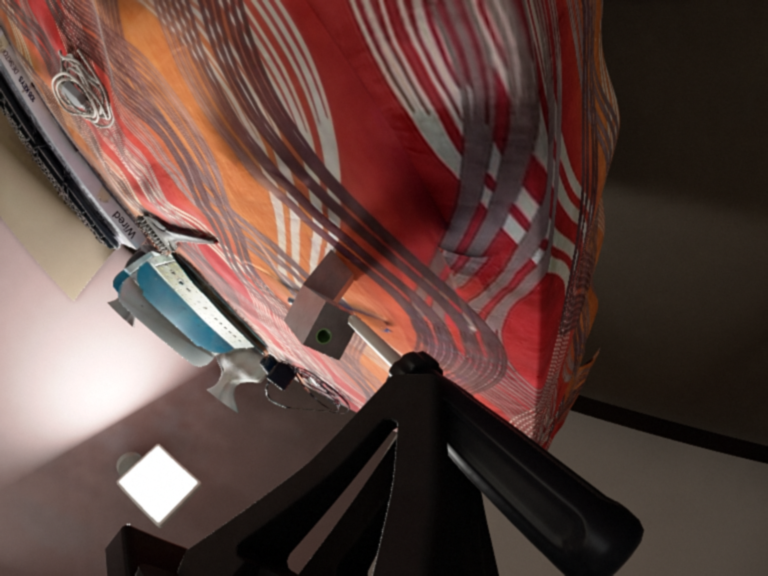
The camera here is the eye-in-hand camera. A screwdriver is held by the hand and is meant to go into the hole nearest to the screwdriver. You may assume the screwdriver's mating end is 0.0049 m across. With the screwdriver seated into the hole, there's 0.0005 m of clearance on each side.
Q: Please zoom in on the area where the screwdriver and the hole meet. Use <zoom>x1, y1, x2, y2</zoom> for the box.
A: <zoom>270, 260, 380, 370</zoom>
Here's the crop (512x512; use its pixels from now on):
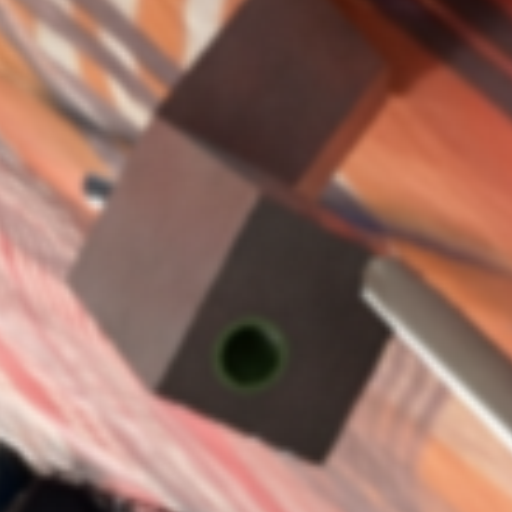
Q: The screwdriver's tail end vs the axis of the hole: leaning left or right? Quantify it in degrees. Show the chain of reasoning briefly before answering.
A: Leading end at (372, 264)
20 mm back along its center line: (475, 365)
If it were straight, that would be at (469, 331)
The difference has a component of 6.4 px right
At about 12.04 px/mm, that's 6.4 / 12.04 = 0.5 mm
Its tail end leans asin(0.5 / 20) = 1° that way, so its leading end points left
Final answer: right, 1°
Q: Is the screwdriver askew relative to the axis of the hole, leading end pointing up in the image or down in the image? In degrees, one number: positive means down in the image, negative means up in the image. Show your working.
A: Leading end at (372, 264)
20 mm back along its center line: (475, 365)
If it were straight, that would be at (469, 331)
The difference has a component of 35.4 px down in the image
At about 12.33 px/mm, that's 35.4 / 12.33 = 2.9 mm
Its tail end leans asin(2.9 / 20) = 8° that way, so its leading end points up in the image
Final answer: -8
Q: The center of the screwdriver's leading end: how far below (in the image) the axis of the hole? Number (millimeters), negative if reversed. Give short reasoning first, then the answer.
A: Leading end at (372, 264), hole at (250, 355)
Gap along the axis ≈ 12.5 mm
Pushed straight in, it lands at (322, 230)
Its miss has a component of 115.2 px up in the image
Scale that way ≈ 10.3 px/mm
Offset = 115.2 / 10.3 = 11.2 mm
Final answer: -11.2
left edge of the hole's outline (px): (220, 359)
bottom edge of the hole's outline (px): (252, 385)
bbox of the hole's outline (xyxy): [220, 325, 280, 385]
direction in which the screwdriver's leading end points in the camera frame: [-0.47, -0.32, 0.82]
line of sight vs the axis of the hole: 25°
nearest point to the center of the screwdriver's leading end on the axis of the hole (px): (294, 399)
